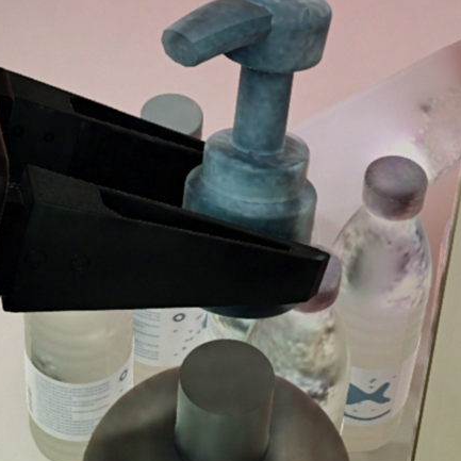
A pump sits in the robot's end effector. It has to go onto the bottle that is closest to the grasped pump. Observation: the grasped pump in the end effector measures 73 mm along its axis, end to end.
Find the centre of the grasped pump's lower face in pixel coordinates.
(238, 288)

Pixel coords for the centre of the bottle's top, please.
(227, 376)

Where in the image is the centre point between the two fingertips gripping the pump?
(290, 232)

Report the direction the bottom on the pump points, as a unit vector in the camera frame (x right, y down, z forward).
[-0.14, 0.88, 0.45]

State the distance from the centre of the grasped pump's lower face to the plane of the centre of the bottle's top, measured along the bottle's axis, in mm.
38.6 mm

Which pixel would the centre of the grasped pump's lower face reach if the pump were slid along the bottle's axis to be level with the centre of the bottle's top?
(229, 388)

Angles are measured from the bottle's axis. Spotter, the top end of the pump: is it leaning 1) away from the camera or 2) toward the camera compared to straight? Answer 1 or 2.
1

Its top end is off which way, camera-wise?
Away from the camera.

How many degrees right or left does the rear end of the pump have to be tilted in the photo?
2° left.

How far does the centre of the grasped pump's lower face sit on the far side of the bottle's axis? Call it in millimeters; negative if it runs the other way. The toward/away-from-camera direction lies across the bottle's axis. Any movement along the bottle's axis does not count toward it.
-3.5

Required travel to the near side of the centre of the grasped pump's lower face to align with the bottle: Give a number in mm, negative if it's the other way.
-3.5
